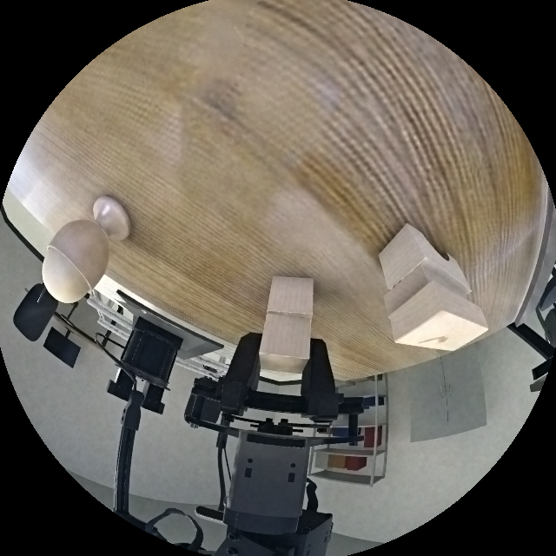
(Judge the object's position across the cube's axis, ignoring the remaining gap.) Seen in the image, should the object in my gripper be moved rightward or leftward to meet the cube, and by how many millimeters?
Rightward, 1.6 mm

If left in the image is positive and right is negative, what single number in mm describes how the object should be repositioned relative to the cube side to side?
-1.6 mm

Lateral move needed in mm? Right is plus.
1.6 mm

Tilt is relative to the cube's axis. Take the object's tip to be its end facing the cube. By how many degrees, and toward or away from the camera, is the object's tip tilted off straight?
5 degrees, away from the camera.

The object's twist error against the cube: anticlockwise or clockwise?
The twist error is clockwise.
